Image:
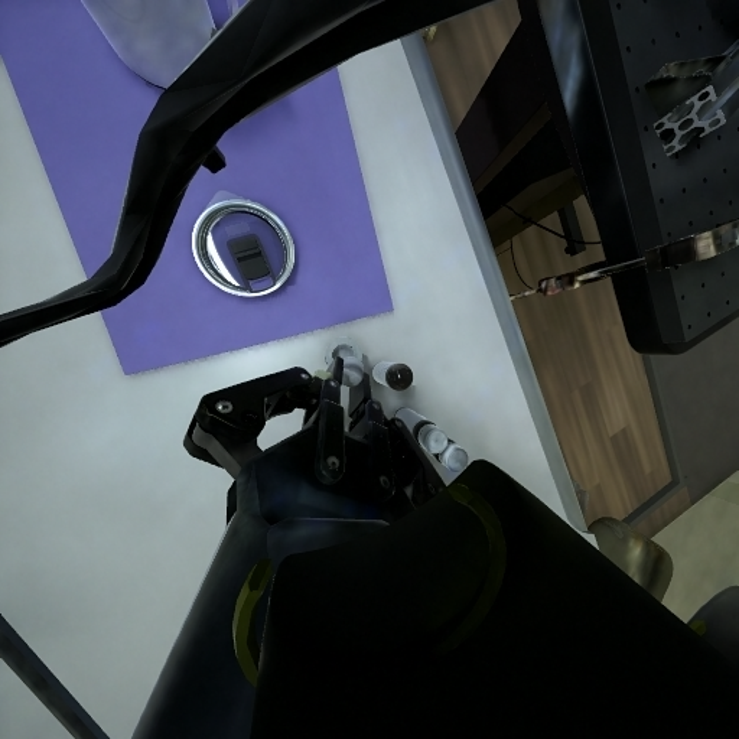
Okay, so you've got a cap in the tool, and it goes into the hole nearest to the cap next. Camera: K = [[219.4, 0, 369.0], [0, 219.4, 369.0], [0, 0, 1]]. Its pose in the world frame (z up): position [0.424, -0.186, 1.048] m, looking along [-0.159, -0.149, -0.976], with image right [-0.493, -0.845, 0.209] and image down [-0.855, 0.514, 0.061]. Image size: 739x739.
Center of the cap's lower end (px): (350, 367)
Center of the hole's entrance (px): (344, 355)
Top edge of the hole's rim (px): (344, 343)
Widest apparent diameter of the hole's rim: 23 px
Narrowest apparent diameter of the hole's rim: 23 px
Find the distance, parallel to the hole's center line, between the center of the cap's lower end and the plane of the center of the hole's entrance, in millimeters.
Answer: Hard to tell when looking along the axis: probably 25 to 47 mm. A side view would help.
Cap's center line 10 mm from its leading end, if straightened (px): (352, 368)
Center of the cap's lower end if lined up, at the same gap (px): (347, 355)
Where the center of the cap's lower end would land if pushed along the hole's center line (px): (347, 366)
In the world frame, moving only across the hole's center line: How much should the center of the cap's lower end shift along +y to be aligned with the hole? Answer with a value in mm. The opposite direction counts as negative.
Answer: -2.6
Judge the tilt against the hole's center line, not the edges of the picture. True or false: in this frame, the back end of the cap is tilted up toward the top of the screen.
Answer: False
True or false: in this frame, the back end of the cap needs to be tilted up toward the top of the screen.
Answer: True
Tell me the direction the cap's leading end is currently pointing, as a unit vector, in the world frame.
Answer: [0.34, -0.36, -0.87]
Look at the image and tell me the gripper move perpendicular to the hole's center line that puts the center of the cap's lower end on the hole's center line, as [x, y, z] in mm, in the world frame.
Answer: [10.0, -2.6, 0.0]
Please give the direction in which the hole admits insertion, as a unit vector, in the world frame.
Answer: [0.00, 0.00, -1.00]
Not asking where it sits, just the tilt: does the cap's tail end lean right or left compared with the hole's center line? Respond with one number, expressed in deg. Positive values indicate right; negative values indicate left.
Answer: -8
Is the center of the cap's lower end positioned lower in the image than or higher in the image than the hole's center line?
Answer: Lower
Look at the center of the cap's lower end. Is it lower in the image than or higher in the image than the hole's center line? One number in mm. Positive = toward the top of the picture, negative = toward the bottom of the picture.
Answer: -10.0
